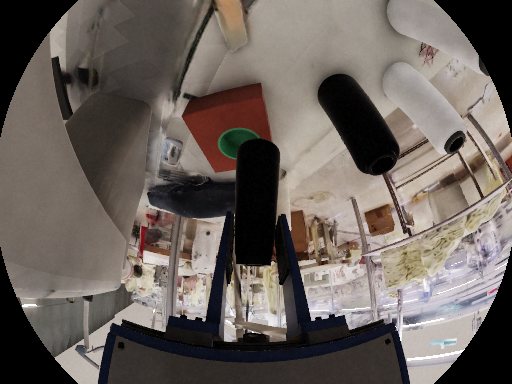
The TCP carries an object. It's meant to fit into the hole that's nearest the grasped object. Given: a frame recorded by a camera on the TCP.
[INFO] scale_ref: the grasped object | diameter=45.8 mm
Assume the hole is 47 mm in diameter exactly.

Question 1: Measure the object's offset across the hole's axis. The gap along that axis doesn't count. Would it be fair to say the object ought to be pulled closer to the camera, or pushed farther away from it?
pushed
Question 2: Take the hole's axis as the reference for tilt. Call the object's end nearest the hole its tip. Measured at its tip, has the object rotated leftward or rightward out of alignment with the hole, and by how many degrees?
Rightward, 3°
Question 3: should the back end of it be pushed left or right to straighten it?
right
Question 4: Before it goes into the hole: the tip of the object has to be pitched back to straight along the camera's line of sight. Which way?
Away from the lens
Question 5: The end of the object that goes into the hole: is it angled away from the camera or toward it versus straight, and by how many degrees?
Toward the camera, 5°
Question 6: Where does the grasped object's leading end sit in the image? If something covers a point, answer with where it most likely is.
[258, 151]
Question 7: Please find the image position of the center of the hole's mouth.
[240, 145]
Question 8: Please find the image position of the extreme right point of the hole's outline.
[260, 145]
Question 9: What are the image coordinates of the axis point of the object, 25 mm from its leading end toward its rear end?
[257, 171]
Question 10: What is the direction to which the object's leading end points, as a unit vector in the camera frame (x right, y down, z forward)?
[0.04, -0.89, 0.45]
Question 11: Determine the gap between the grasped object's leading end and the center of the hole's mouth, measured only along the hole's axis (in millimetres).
21 mm
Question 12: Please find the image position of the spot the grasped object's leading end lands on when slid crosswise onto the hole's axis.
[239, 158]
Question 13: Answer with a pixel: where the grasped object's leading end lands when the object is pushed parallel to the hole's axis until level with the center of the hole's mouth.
[258, 138]
